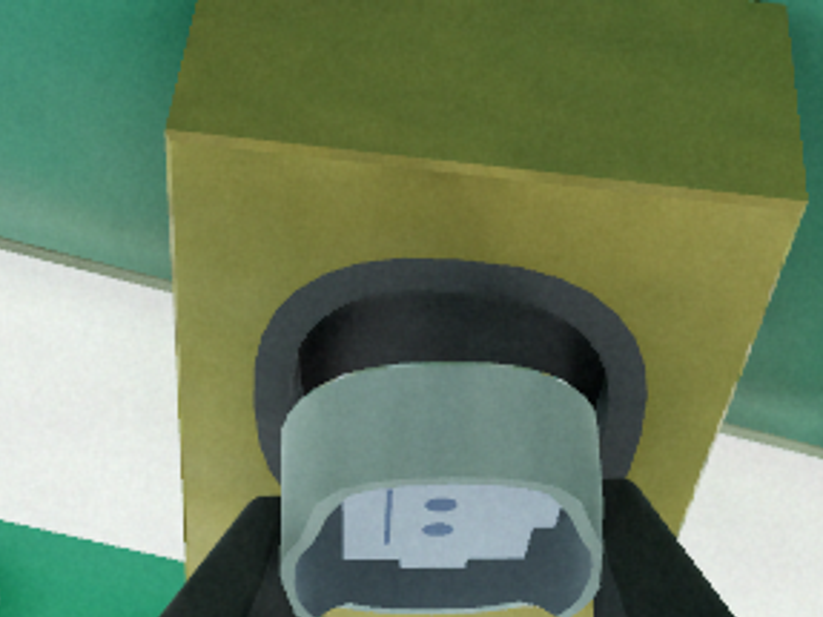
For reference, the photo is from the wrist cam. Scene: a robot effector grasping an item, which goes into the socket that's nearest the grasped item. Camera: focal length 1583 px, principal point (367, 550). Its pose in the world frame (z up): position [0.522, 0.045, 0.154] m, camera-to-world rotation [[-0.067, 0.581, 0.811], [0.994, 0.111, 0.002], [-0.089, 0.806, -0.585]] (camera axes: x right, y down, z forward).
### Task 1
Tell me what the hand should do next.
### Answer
Tilt the item's back end 6° left and 14° to the near side, pivoting on its leading end. Shift the item 11.3 mm to the far side. Then slide it straight in.

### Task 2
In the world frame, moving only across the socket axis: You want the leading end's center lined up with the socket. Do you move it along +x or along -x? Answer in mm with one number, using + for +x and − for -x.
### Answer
11.2

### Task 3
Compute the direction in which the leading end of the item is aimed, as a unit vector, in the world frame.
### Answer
[-0.24, -0.12, -0.96]

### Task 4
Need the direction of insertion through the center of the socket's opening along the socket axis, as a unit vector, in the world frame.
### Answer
[0.00, 0.00, -1.00]
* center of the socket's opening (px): (446, 420)
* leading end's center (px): (437, 444)
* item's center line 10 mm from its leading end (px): (440, 559)
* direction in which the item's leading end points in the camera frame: [-0.01, -0.93, 0.37]
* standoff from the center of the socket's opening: 12.4 mm
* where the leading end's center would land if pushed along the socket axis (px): (446, 333)
